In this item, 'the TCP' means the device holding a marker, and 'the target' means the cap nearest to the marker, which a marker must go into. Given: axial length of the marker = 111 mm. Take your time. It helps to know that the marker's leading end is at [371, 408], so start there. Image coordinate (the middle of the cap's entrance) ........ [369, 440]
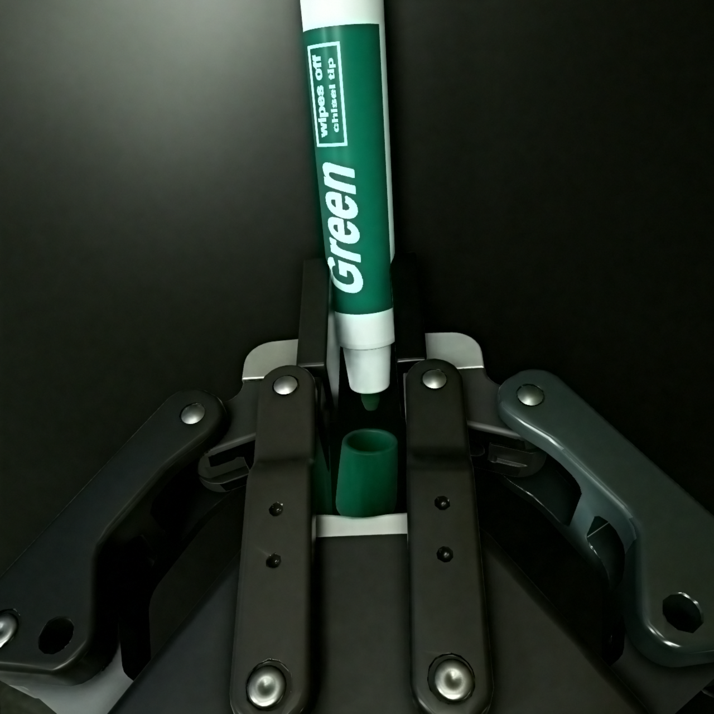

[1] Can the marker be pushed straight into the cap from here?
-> Not yet. Tilt the marker's tail end 4° right, pivoting on its leading end. Move the marker 3 mm farther from the camera. Then guide it straight in.
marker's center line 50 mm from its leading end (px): [358, 230]
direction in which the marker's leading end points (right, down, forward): [0.07, 0.93, 0.37]
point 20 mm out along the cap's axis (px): [369, 377]
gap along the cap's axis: 12 mm
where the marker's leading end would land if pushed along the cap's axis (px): [371, 445]
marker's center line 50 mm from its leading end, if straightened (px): [372, 228]
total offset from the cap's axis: 3 mm
